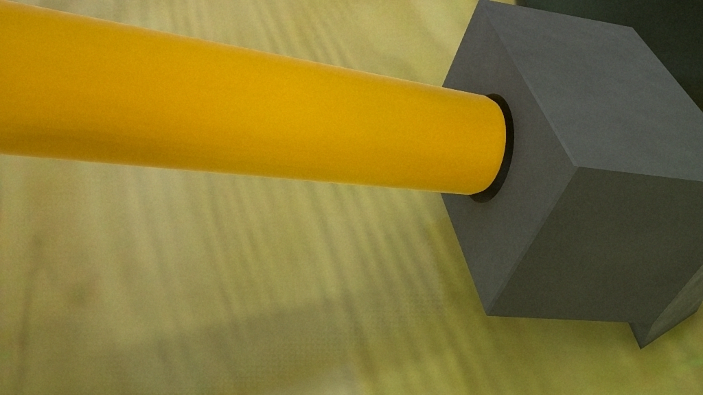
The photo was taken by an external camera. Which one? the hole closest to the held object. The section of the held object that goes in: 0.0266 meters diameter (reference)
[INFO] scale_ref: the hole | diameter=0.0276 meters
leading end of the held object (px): (484, 146)
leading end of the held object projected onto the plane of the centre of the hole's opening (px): (490, 147)
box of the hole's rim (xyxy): [460, 93, 514, 203]
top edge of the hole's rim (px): (493, 93)
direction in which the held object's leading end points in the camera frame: [0.94, 0.10, 0.33]
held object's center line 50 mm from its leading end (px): (288, 118)
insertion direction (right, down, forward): [0.95, 0.09, 0.31]
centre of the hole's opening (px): (485, 148)

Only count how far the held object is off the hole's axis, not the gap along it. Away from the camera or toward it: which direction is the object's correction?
Away from the camera.

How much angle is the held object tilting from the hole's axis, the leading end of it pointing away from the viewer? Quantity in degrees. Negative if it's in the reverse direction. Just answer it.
1
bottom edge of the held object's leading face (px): (477, 193)

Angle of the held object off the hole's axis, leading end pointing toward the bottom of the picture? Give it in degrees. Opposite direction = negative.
1
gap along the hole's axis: 0.0017 m
